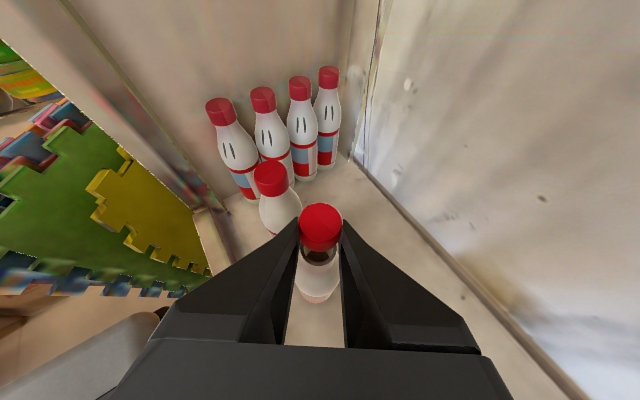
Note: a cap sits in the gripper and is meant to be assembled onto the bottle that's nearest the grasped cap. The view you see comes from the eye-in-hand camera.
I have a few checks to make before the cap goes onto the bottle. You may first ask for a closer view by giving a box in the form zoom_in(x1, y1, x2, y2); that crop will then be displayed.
zoom_in(270, 180, 370, 280)
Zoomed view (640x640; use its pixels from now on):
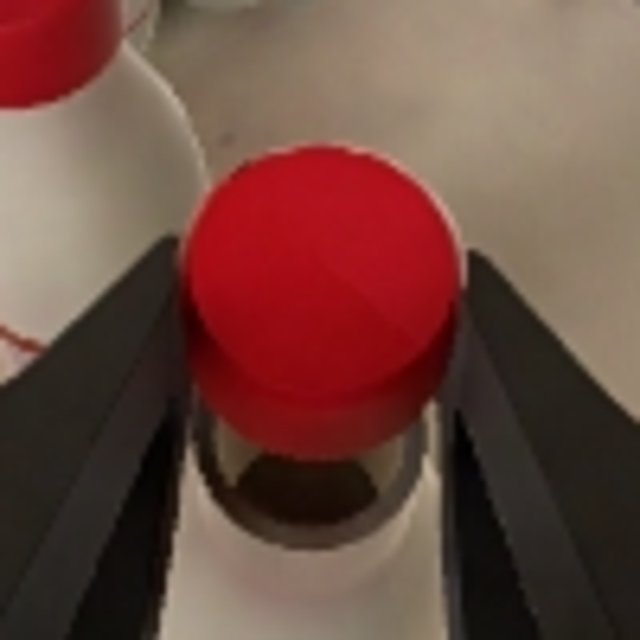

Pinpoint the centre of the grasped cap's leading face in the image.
[318, 326]

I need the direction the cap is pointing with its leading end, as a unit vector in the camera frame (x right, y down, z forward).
[-0.03, 0.51, 0.86]

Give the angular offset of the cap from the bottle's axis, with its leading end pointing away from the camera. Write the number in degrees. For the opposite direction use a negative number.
1

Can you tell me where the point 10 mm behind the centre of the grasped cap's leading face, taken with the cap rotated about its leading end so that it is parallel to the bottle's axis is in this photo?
[321, 281]

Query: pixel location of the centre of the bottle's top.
[310, 430]

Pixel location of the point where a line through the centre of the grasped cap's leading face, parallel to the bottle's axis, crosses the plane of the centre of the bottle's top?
[318, 333]

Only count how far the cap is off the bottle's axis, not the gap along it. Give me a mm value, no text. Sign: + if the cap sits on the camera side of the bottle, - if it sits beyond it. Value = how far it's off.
-9.4

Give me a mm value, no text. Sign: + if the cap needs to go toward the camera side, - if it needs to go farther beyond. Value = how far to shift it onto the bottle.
9.4

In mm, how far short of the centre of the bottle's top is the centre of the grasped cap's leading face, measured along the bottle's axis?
1.6 mm
